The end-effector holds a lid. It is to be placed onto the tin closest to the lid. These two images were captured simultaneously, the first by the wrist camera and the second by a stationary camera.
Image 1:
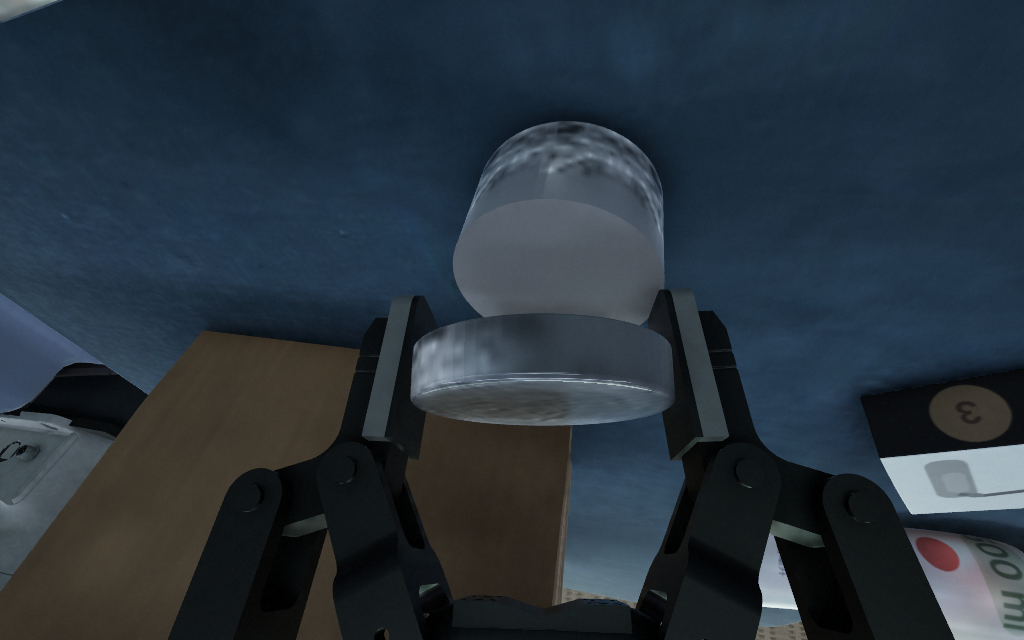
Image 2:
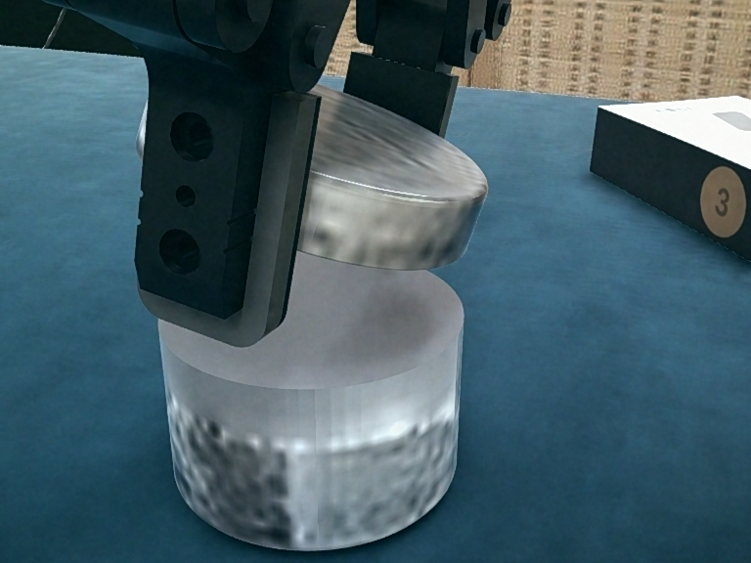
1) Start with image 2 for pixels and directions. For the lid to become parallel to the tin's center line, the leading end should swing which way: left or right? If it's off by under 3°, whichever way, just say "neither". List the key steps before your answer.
Leading end at [307, 187]
10 mm back along its center line: [324, 135]
If it were straight, that would be at [306, 132]
The difference has a component of 18.4 px right
At about 5.71 px/mm, that's 18.4 / 5.71 = 3.2 mm
Its tail end leans asin(3.2 / 10) = 19° that way, so its leading end points left
=> right
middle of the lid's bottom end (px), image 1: [540, 358]
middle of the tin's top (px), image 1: [554, 284]
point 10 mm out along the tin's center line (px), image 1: [549, 312]
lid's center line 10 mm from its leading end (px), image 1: [540, 399]
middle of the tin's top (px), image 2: [312, 308]
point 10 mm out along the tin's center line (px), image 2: [311, 260]
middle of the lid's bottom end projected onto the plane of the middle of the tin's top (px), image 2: [311, 308]
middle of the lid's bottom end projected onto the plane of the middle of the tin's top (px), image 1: [552, 284]
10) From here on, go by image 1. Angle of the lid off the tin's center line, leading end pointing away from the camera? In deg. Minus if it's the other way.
-16
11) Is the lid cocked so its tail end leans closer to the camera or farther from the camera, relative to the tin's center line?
farther
